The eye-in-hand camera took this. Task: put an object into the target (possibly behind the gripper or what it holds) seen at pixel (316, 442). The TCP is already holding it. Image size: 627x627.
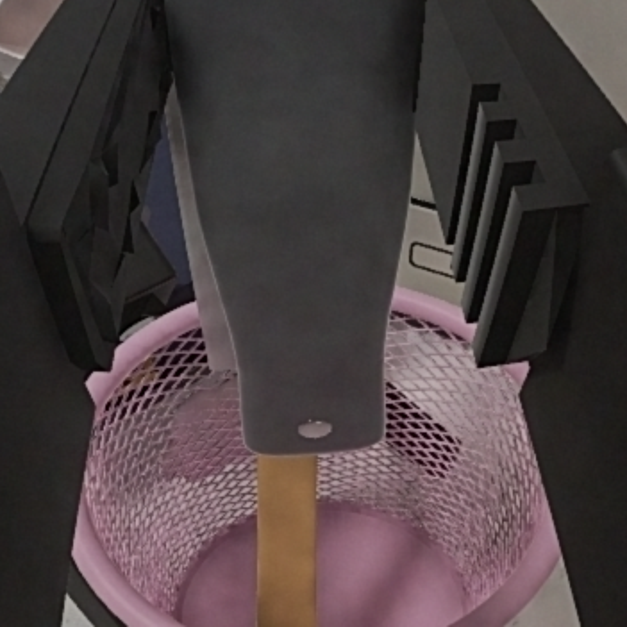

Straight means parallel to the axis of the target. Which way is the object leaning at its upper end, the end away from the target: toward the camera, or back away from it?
Toward the camera
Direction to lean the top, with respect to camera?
Away from the camera.
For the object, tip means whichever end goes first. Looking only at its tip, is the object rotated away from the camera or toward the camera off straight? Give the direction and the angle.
Away from the camera, 3°
